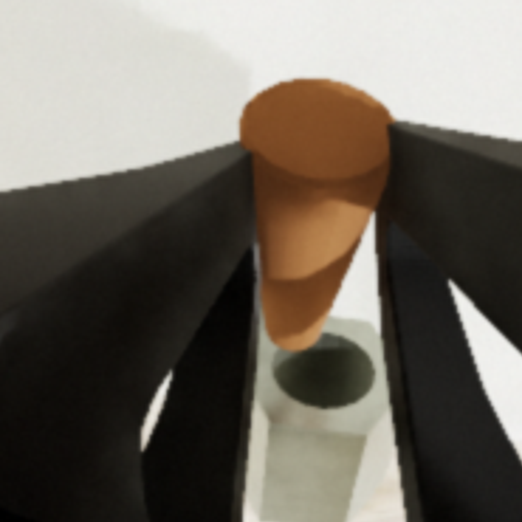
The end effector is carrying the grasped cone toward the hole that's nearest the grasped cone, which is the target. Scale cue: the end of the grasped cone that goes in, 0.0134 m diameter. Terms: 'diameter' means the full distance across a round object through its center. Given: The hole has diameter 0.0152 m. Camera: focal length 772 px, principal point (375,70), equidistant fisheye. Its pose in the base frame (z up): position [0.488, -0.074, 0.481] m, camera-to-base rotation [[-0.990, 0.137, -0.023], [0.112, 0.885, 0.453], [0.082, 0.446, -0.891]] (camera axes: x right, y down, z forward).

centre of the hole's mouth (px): (323,368)
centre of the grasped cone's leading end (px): (292,332)
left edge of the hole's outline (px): (271,360)
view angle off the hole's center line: 42°
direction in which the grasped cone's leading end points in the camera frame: [-0.15, 0.79, 0.60]
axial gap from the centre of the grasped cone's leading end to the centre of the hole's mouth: 6.3 mm
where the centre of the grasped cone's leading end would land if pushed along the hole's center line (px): (288,361)
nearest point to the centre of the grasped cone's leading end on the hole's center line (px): (328,340)
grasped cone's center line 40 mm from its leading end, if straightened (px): (324,84)
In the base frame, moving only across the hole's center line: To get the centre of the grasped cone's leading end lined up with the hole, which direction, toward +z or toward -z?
+z
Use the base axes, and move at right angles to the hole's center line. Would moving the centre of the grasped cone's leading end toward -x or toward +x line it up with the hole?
-x
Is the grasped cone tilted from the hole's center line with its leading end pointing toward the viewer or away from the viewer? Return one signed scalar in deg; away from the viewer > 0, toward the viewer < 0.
+11
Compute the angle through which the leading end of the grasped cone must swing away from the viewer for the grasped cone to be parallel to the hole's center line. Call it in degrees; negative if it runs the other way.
-11
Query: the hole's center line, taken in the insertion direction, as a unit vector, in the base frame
[0.26, 0.97, 0.00]
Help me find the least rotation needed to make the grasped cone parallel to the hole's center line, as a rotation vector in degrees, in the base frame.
[11, -3, -1]
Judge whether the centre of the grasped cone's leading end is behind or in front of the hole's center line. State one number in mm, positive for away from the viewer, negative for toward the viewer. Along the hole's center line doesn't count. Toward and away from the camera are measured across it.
+0.4
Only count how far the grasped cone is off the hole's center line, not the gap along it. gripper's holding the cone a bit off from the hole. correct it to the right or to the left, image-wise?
to the right
